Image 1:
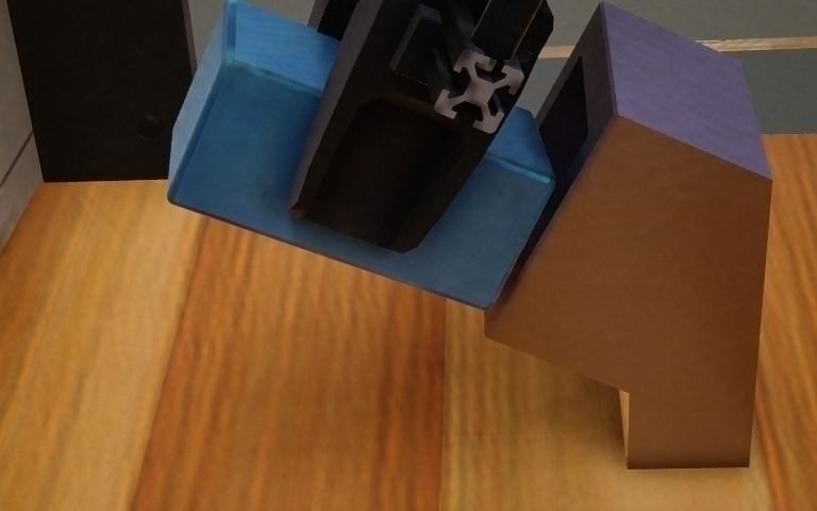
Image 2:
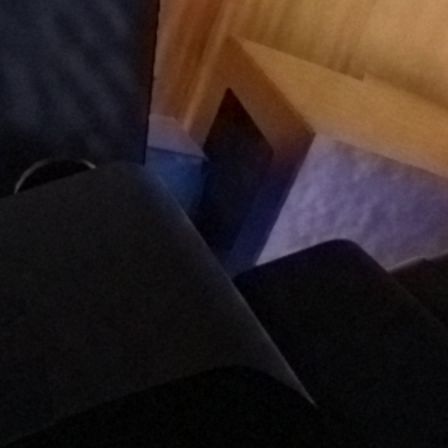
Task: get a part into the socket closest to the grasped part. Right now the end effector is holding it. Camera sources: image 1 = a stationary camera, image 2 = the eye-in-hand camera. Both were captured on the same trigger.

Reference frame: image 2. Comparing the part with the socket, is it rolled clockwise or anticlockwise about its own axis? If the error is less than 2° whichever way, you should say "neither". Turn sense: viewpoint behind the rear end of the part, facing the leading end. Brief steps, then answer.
Across its leading end, its midline runs from (153, 286) to (194, 137)
Matched to the socket, that would run from (152, 281) to (197, 140)
So it's rolled about 7° anticlockwise
So: anticlockwise

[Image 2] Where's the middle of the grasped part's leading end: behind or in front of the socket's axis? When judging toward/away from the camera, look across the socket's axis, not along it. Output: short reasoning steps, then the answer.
Image 2: leading end at (173, 213), socket at (214, 198)
Image 1: leading end at (513, 211), socket at (546, 159)
Let g be the gap along the axis, d the offset away from image 2's camera, and s the offset downward in image 2
s ≈ 4.4 mm
In image 2 it looks 6.1 mm out along the axis: 0.94 g + 0.34 d - 0.01 s = 6.1
In image 1 it looks 11.0 mm across the axis (down is positive): 1.0 d + 0.08 s = 11.0
Solving: g = 2.7 mm, d = 10.6 mm
So: behind

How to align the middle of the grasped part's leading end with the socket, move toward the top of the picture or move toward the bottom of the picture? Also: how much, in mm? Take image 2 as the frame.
4.4 mm up

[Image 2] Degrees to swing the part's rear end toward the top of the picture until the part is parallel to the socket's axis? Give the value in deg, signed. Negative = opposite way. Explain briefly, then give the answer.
Leading end at (173, 213)
10 mm back along its center line: (119, 203)
If it were straight, that would be at (120, 199)
The difference has a component of 4.7 px toward the bottom of the picture
At about 5.76 px/mm, that's 4.7 / 5.76 = 0.8 mm
Its rear end leans asin(0.8 / 10) = 5° that way, so its leading end points toward the top of the picture
So: 5

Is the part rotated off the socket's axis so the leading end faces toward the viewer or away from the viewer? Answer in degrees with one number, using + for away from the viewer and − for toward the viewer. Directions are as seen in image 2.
-1
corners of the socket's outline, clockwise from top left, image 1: (581, 53), (589, 134), (510, 269), (508, 181)
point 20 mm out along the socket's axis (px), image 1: (447, 118)
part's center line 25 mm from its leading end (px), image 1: (388, 165)
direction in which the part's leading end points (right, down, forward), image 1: [0.91, 0.32, 0.27]
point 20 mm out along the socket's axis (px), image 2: (100, 165)
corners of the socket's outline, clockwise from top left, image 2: (228, 85), (275, 152), (196, 325), (167, 232)
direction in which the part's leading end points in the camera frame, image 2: [0.96, 0.19, 0.20]
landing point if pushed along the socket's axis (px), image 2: (187, 217)
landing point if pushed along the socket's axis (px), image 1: (527, 217)
